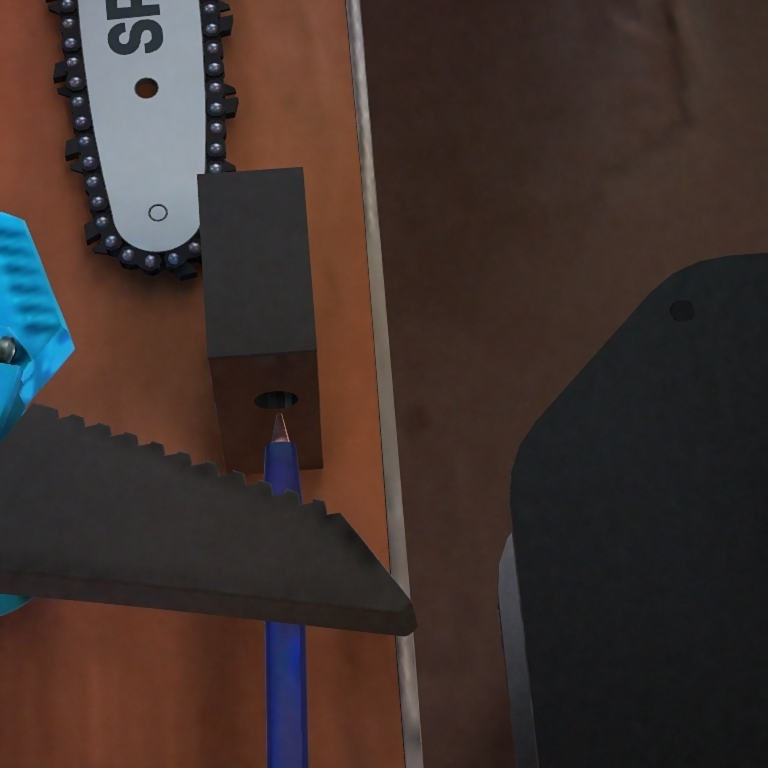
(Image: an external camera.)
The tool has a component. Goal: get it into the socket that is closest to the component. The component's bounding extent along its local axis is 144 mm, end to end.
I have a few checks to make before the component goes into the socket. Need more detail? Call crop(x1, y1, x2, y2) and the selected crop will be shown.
crop(190, 350, 360, 520)
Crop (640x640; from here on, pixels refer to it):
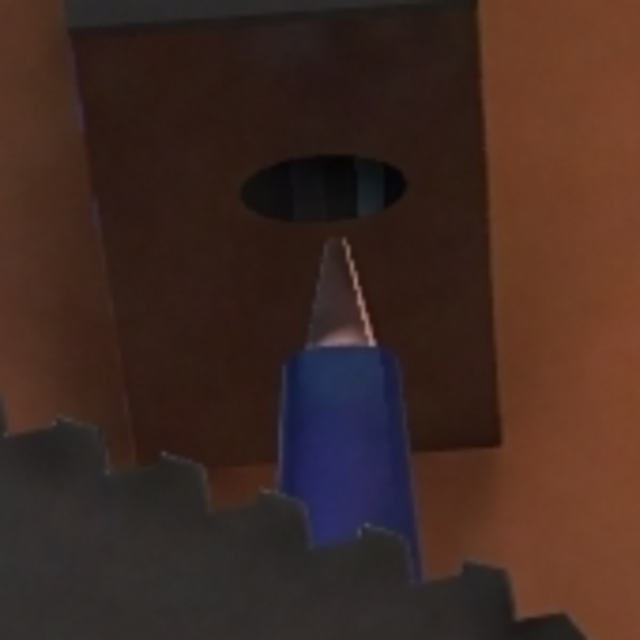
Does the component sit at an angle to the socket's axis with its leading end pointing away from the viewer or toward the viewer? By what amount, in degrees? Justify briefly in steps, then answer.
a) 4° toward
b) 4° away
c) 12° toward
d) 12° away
Leading end at (335, 240)
10 mm back along its center line: (343, 392)
If it were straight, that would be at (346, 388)
The difference has a component of 4.0 px away from the viewer
At about 6.05 px/mm, that's 4.0 / 6.05 = 0.7 mm
Its tail end leans asin(0.7 / 10) = 4° that way, so its leading end points toward the viewer
Answer: a
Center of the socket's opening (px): (323, 189)
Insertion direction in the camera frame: [-0.08, -0.91, 0.40]
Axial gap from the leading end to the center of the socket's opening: 3.5 mm
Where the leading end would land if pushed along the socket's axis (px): (332, 188)
